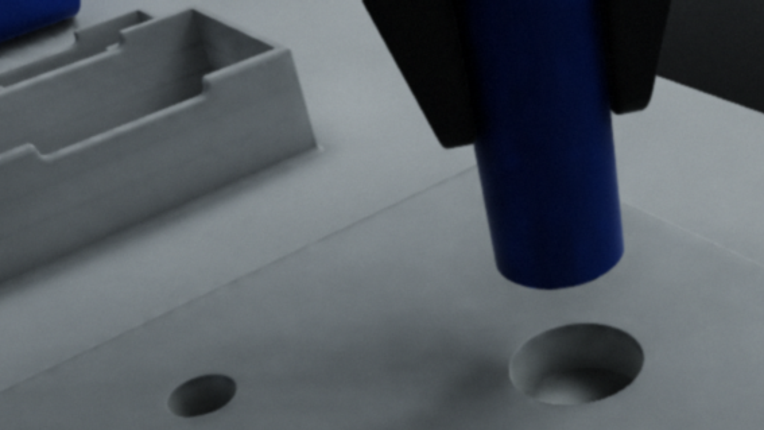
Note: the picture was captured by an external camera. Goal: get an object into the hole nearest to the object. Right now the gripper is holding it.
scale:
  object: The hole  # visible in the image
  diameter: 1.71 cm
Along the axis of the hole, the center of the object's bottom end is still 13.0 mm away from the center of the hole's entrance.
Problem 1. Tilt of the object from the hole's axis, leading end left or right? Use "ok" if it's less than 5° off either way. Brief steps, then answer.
Leading end at (560, 256)
30 mm back along its center line: (525, 10)
If it were straight, that would be at (527, 10)
The difference has a component of 2.5 px left
At about 9.41 px/mm, that's 2.5 / 9.41 = 0.3 mm
Its upper end leans asin(0.3 / 30) = 1° that way, so its leading end points right
So: ok
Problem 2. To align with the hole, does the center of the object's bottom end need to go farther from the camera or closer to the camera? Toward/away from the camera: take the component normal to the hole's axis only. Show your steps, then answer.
Leading end at (560, 256), hole at (576, 361)
Gap along the axis ≈ 13.0 mm
Pushed straight in, it lands at (571, 342)
Its miss has a component of 19.5 px farther from the camera
Scale that way ≈ 4.49 px/mm
Offset = 19.5 / 4.49 = 4.3 mm
So: Closer
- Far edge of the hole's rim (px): (571, 323)
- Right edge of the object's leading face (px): (624, 247)
